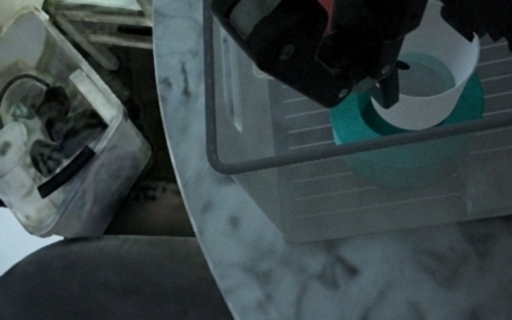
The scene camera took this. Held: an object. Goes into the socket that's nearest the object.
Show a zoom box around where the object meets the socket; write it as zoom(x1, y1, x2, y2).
zoom(250, 0, 490, 240)
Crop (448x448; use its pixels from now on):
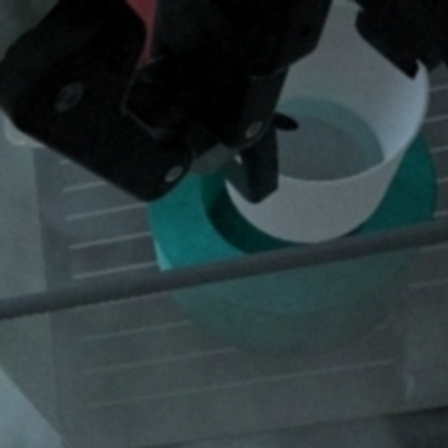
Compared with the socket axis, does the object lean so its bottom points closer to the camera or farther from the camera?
farther
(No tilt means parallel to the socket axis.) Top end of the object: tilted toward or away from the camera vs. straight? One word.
toward
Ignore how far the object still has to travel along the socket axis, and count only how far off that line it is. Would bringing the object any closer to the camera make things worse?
No
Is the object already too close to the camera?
No
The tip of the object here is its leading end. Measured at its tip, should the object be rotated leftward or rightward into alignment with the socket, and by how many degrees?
Rightward, 2°
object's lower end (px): x=305, y=168
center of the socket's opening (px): x=286, y=185
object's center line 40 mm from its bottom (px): x=317, y=106
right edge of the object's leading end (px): x=389, y=171
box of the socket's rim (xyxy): [201, 114, 375, 261]
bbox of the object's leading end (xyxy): [224, 95, 388, 243]
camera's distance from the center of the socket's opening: 28.1 cm
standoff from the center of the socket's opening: 3 mm
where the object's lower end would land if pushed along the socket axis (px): x=304, y=174
